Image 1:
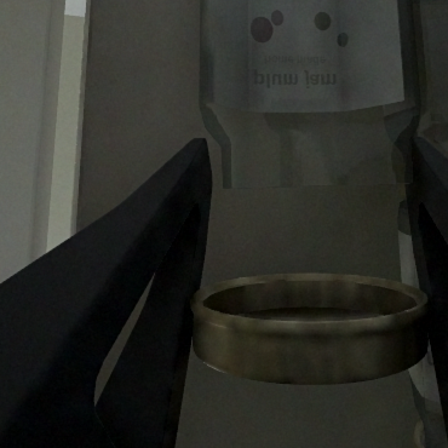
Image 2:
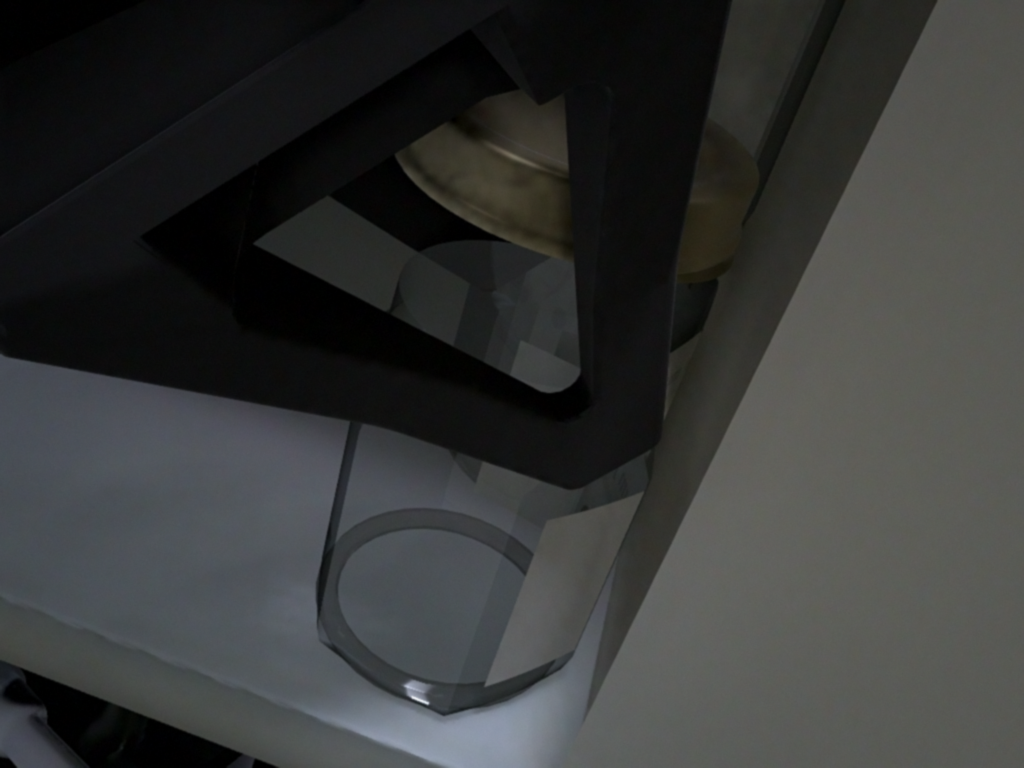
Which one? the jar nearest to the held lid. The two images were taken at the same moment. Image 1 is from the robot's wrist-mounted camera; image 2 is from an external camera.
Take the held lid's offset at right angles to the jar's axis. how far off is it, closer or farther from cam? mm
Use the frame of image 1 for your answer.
closer, 2.3 mm
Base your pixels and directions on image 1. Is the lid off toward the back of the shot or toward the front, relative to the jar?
Toward the front
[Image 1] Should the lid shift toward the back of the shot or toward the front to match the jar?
Toward the back
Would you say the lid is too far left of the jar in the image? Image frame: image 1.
Yes
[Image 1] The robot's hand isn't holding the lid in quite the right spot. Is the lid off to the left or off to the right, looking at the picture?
It's off to the left.
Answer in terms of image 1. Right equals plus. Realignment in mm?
2.4 mm
